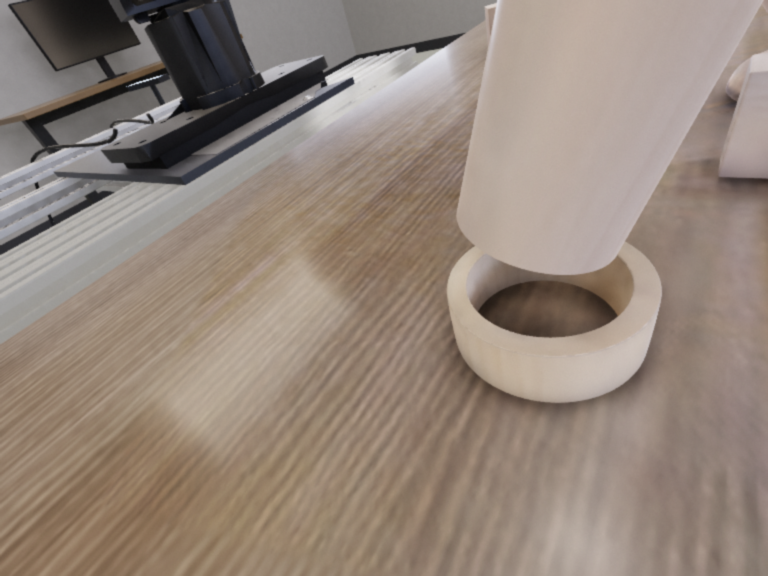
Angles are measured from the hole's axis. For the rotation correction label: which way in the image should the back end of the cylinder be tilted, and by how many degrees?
Left, 17°
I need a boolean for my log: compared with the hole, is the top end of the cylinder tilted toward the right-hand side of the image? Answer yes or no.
yes
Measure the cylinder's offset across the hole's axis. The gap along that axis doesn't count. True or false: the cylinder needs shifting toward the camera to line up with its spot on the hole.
True
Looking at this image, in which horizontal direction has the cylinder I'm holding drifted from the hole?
To the left.
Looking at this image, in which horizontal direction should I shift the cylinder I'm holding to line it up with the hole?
To the right.
